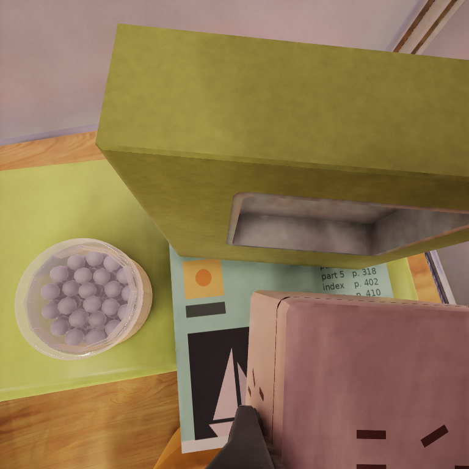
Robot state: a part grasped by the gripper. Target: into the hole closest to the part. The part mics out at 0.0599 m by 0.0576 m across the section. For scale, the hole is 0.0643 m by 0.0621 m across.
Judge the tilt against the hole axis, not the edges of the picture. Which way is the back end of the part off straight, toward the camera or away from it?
Away from the camera, by 5°.

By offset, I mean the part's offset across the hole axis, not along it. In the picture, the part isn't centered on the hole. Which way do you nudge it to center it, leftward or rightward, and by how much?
Leftward, 7.4 mm
